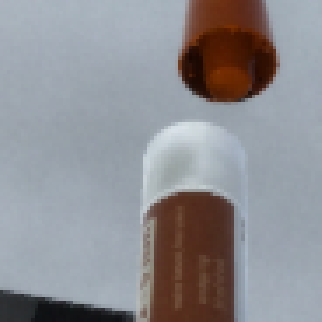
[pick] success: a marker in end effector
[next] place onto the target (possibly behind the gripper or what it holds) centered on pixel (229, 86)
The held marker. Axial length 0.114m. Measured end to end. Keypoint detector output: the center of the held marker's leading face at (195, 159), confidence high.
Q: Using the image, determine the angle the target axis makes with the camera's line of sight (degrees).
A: 44
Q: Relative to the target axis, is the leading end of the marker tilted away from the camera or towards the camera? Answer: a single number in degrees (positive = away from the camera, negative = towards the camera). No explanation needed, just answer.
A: 6
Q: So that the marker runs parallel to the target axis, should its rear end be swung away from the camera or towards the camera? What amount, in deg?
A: 6° away
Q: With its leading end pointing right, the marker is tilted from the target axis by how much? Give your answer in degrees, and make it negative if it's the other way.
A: 1
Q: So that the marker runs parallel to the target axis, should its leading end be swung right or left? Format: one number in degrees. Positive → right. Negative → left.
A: -1
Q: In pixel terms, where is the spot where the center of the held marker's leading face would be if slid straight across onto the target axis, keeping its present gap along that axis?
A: (232, 168)
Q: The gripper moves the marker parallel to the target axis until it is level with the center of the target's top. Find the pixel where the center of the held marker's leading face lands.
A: (194, 76)
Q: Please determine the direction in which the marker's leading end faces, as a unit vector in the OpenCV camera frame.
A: [0.02, -0.81, 0.59]
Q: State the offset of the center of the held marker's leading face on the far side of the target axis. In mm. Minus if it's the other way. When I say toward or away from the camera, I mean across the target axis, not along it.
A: -2.7
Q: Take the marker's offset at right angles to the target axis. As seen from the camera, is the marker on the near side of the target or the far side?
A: near
